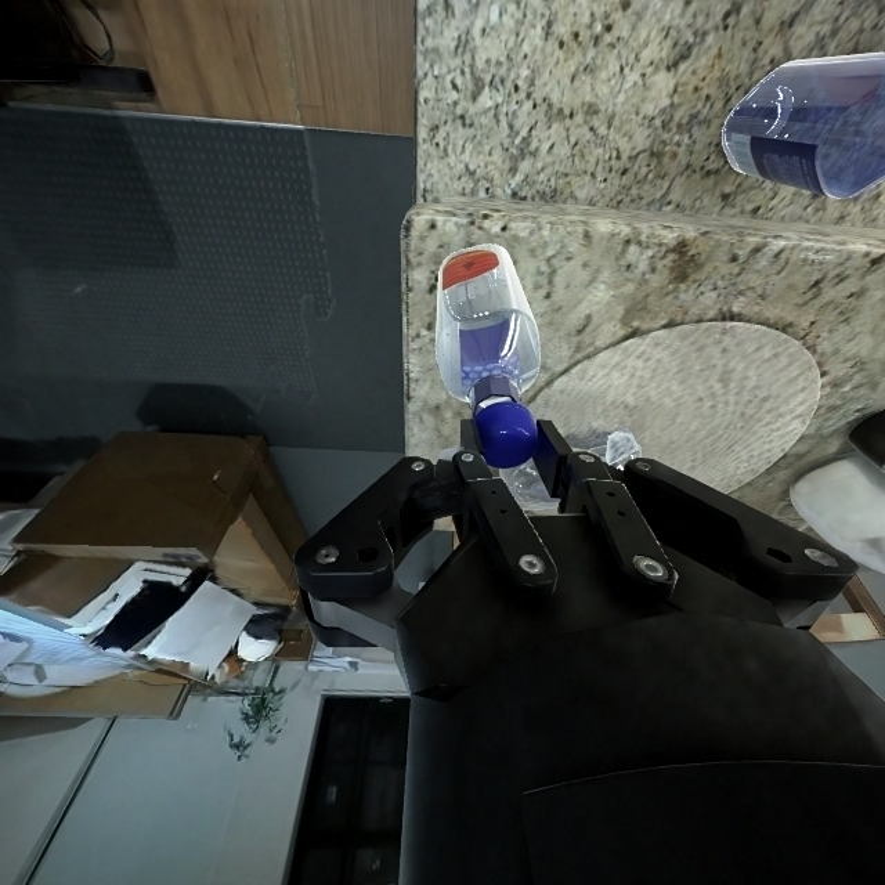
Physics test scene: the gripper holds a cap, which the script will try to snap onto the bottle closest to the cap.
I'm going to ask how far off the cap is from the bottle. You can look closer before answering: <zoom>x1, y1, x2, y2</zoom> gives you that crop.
<zoom>430, 360, 570, 500</zoom>
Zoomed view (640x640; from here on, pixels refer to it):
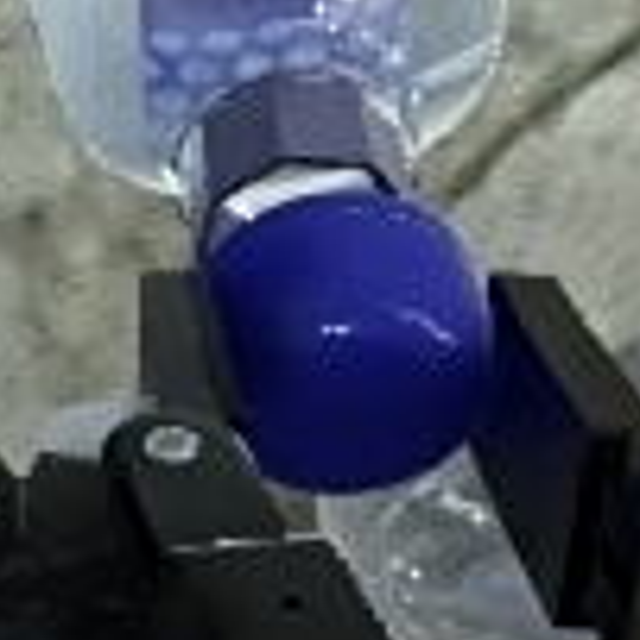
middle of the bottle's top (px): (304, 242)
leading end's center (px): (329, 288)
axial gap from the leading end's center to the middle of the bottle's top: 8.5 mm

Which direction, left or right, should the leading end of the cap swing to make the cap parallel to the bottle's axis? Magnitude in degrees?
1° right

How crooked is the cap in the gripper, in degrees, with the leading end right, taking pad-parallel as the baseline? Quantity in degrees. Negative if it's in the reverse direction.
0

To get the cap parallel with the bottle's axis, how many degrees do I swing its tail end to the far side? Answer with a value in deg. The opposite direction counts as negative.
0
